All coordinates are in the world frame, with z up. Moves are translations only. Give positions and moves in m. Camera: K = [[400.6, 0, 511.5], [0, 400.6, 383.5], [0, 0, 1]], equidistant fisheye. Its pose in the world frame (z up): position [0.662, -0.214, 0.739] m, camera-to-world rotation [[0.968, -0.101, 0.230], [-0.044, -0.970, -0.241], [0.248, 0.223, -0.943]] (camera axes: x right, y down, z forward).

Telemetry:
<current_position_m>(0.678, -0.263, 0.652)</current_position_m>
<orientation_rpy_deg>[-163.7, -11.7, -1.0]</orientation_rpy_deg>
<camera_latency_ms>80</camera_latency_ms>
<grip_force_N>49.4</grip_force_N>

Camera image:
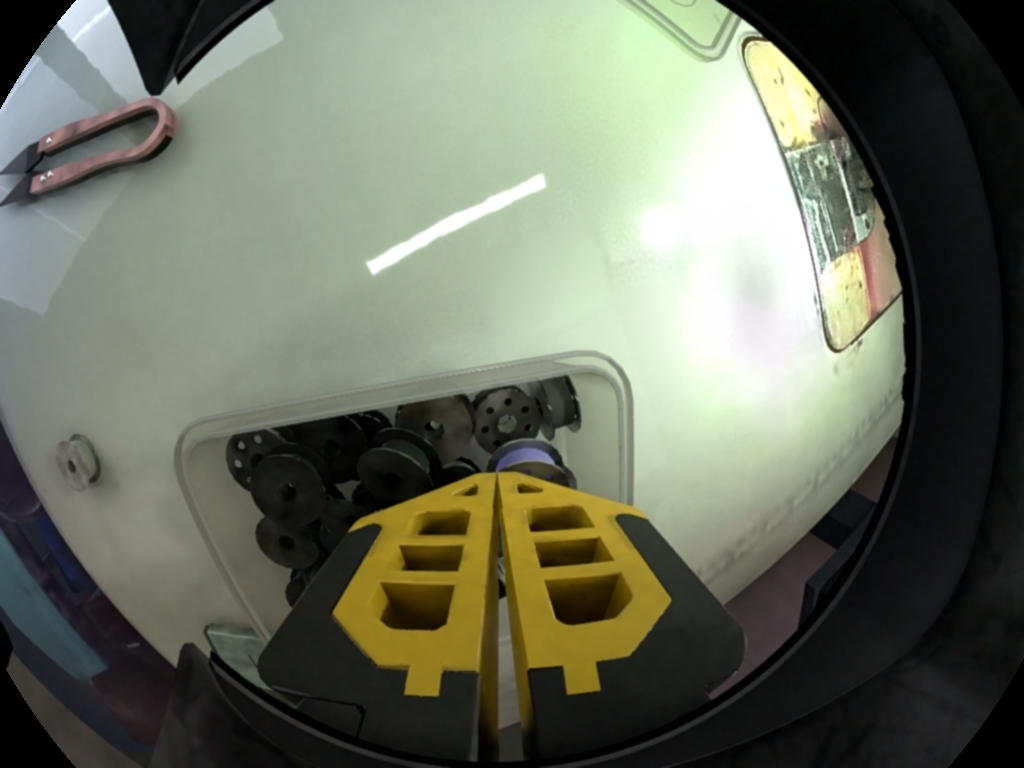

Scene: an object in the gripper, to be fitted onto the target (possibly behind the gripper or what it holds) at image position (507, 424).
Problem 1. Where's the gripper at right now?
(0.678, -0.263, 0.652)
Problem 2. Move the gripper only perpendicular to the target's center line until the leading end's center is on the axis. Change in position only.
(-0.001, 0.008, 0.000)
